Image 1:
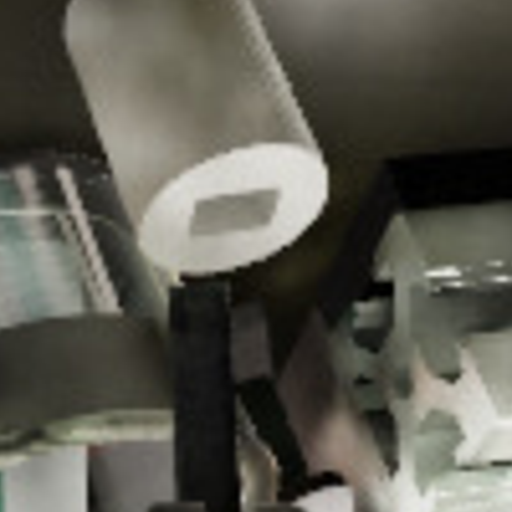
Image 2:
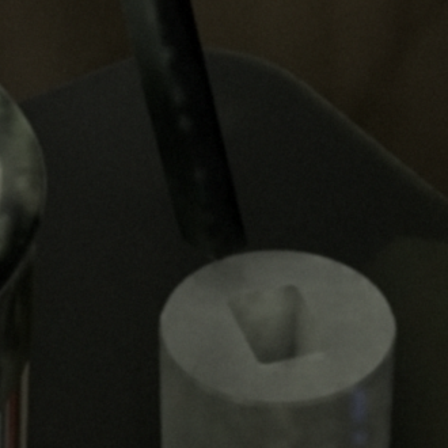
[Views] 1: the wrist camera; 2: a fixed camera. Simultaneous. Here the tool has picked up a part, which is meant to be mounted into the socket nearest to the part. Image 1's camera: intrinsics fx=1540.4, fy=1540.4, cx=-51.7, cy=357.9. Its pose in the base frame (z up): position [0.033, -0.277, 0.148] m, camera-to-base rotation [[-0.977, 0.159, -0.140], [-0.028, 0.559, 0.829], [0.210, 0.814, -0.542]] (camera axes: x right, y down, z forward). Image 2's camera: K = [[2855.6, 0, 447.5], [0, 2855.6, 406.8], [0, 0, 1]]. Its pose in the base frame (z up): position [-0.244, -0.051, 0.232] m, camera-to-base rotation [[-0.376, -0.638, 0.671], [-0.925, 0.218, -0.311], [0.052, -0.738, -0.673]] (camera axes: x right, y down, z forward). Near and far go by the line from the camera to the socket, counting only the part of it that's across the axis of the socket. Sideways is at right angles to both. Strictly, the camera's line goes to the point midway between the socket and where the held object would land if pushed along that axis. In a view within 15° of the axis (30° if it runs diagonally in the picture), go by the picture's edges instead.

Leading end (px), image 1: (198, 289)
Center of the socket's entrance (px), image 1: (233, 213)
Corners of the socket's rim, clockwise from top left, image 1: (195, 199), (282, 185), (269, 226), (185, 239)
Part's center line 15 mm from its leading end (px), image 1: (203, 399)
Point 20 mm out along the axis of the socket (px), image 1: (286, 342)
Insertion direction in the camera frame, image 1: [-0.21, -0.81, 0.54]
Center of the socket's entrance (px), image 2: (277, 323)
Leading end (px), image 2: (215, 244)
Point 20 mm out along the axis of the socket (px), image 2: (280, 172)
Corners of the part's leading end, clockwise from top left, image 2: (179, 241), (213, 225), (250, 248), (216, 264)
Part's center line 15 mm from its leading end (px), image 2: (183, 117)
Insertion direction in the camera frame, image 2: [-0.05, 0.74, 0.67]
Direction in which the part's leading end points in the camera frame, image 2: [0.17, 0.83, 0.54]
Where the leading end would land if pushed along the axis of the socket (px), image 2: (215, 298)
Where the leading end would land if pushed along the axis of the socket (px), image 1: (181, 244)
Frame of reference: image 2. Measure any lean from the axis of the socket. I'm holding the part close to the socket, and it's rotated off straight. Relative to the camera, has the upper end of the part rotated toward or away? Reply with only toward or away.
away
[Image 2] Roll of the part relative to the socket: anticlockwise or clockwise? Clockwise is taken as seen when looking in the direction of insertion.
Anticlockwise
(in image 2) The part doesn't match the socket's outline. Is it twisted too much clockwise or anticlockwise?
anticlockwise
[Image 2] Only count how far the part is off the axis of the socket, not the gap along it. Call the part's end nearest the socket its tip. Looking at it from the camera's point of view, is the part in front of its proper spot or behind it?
behind
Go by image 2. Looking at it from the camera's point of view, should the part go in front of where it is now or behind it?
front
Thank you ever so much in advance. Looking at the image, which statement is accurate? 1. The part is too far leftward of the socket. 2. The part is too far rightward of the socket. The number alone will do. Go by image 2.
1
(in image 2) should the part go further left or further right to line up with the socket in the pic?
further right
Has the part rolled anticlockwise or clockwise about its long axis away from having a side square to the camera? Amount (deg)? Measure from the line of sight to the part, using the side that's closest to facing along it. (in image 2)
25.2° anticlockwise
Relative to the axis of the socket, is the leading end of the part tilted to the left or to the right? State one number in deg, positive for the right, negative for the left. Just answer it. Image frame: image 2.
+12.0
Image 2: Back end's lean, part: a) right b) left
b
